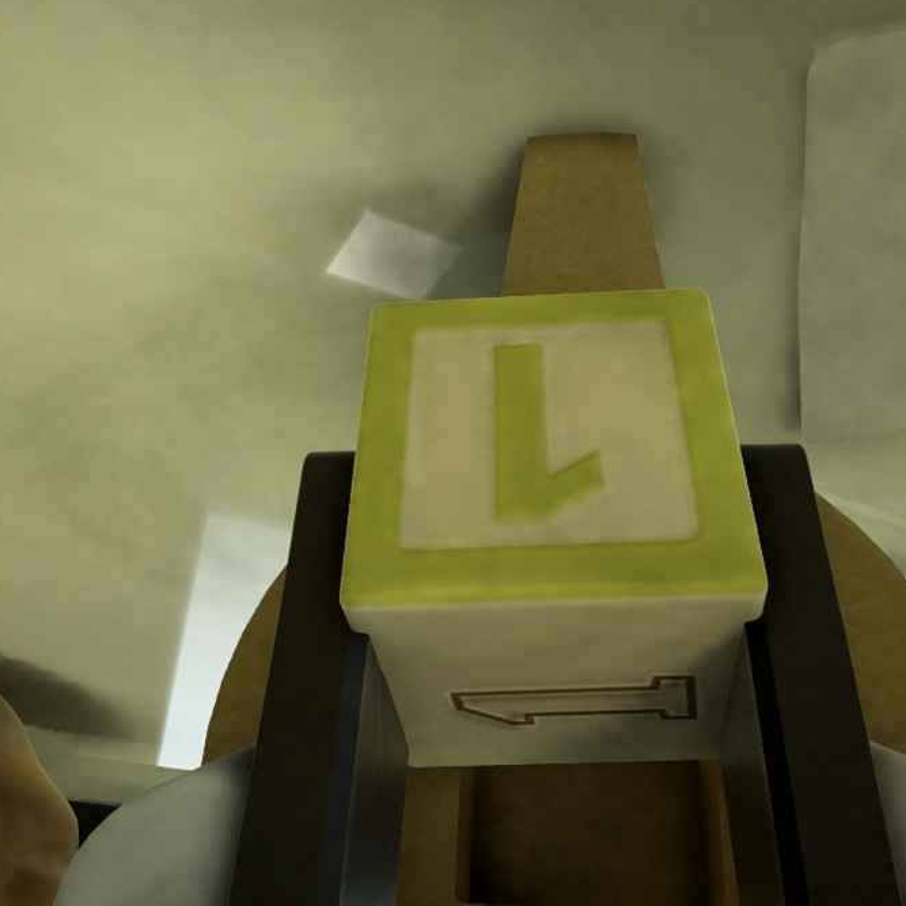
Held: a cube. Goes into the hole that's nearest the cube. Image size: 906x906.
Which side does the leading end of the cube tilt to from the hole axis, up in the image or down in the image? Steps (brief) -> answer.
Leading end at (559,616)
30 mm back along its center line: (551,420)
If it were straight, that would be at (552,485)
The difference has a component of 67.8 px up in the image
At about 11.76 px/mm, that's 67.8 / 11.76 = 5.8 mm
Its tail end leans asin(5.8 / 30) = 11° that way, so its leading end points down in the image
=> Down
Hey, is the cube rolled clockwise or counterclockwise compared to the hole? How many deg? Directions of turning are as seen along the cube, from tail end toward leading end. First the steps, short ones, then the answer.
Across its leading end, its midline runs from (412,621) to (708,610)
Matched to the hole, that would run from (412,614) to (709,617)
So it's rolled about 3° counterclockwise
=> Counterclockwise, 3 degrees
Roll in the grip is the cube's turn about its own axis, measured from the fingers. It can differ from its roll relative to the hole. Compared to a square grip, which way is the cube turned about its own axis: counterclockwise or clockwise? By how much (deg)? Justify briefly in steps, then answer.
Across its leading end, its midline runs from (412,621) to (708,610)
Square in the fingers, that would run from (412,617) to (708,614)
So it's rolled about 2° counterclockwise
=> Counterclockwise, 2 degrees
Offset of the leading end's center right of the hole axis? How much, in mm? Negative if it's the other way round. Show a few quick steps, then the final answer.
Leading end at (559,616), hole at (587,761)
Gap along the axis ≈ 34.9 mm
Pushed straight in, it lands at (563,704)
Its miss has a component of 21.0 px left
Scale that way ≈ 7.95 px/mm
Offset = 21.0 / 7.95 = 2.6 mm
=> -2.6
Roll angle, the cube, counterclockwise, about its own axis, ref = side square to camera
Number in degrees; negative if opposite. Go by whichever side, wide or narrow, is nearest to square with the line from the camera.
1
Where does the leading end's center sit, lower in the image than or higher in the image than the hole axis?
Higher
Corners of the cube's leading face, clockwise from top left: (419,497), (688,486), (732,762), (403,772)
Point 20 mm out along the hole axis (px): (588,724)
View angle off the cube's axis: 29 degrees
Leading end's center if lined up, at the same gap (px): (589,688)
